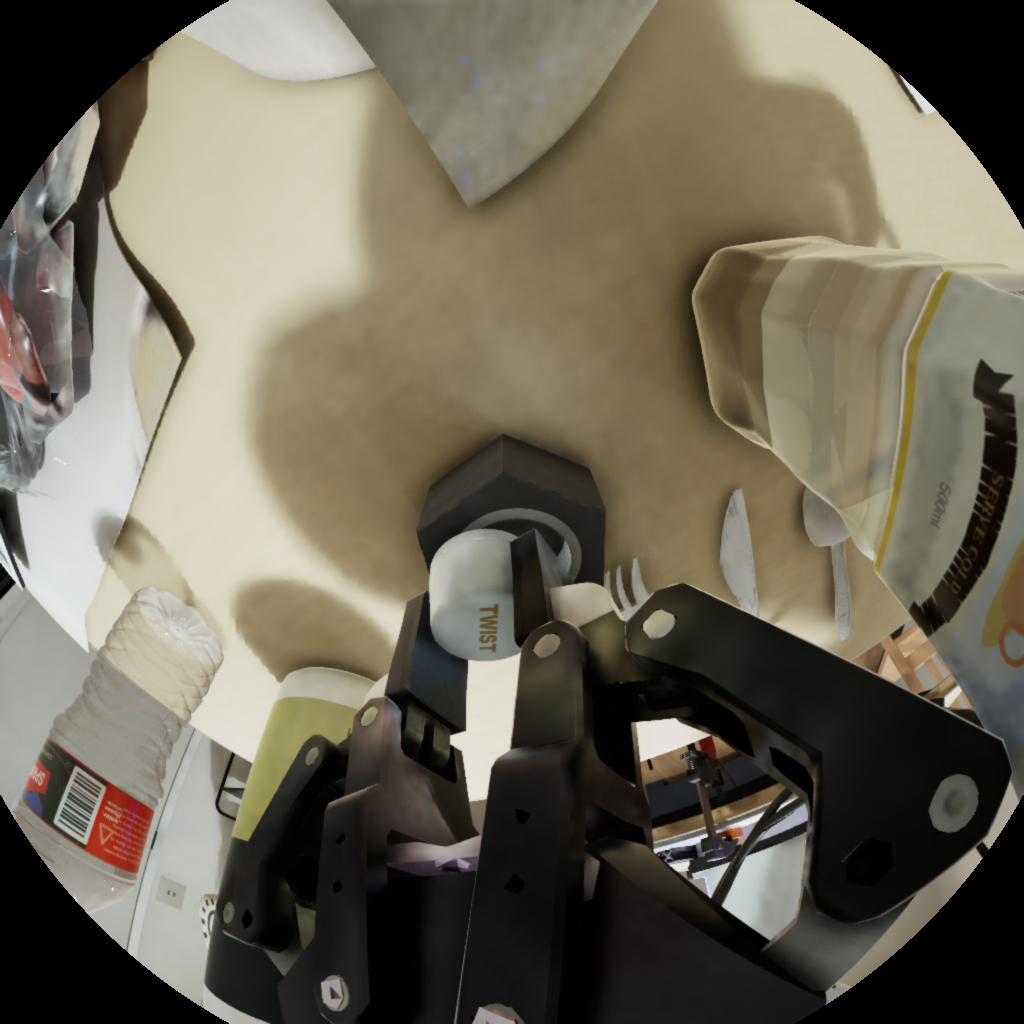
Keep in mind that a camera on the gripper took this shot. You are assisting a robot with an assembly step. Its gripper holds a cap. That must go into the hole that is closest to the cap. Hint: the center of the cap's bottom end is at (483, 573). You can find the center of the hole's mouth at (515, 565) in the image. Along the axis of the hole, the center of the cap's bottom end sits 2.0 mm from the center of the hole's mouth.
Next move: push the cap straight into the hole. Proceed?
Not yet. Tilt the cap's back end 5° to the left, pivoting on its leading end. Shift the cap 0.94 cm to the right and 0.14 cm nearer to the camera. Then guide it straight in.
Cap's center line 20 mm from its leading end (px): (487, 625)
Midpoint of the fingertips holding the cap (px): (489, 587)
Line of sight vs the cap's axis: 43°
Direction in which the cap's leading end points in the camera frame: [-0.10, -0.56, 0.83]
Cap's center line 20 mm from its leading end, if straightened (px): (480, 625)
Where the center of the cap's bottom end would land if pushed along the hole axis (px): (484, 568)
